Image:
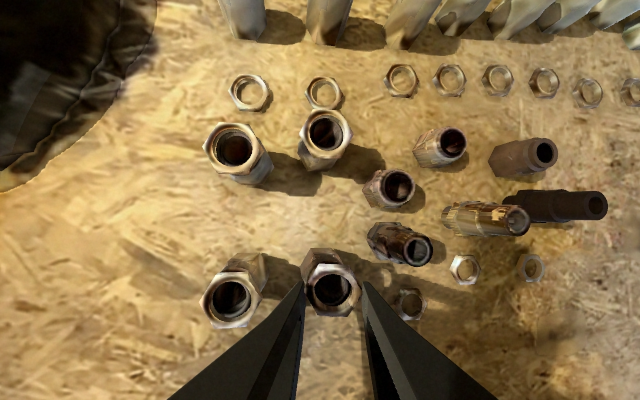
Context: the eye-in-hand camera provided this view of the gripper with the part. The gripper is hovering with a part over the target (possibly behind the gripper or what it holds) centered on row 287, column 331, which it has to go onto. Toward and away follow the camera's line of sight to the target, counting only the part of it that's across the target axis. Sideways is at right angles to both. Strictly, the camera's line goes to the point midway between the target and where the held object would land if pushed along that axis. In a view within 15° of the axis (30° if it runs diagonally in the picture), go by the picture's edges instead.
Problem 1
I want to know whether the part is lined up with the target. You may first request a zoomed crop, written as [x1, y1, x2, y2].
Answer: [290, 240, 390, 340]
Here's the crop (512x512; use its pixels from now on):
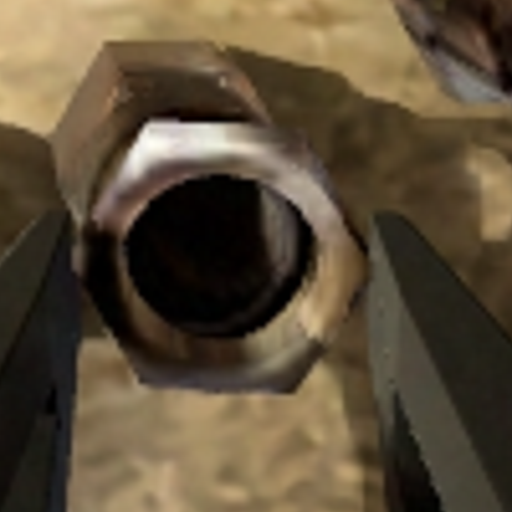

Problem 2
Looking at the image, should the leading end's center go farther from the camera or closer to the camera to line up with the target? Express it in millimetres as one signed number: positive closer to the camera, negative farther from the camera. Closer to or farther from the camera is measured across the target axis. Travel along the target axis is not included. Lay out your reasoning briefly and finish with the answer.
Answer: Leading end at (221, 248), target at (213, 241)
Gap along the axis ≈ 6.3 mm
Pushed straight on, it lands at (209, 225)
Its miss has a component of 15.3 px closer to the camera
Scale that way ≈ 9.62 px/mm
Offset = 15.3 / 9.62 = 1.6 mm
=> -1.6

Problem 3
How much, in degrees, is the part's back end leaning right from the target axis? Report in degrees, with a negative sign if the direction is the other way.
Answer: -14

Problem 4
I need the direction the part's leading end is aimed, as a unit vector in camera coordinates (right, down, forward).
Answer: [0.06, -0.12, 0.99]

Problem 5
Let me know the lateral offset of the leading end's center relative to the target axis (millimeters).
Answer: 1.6
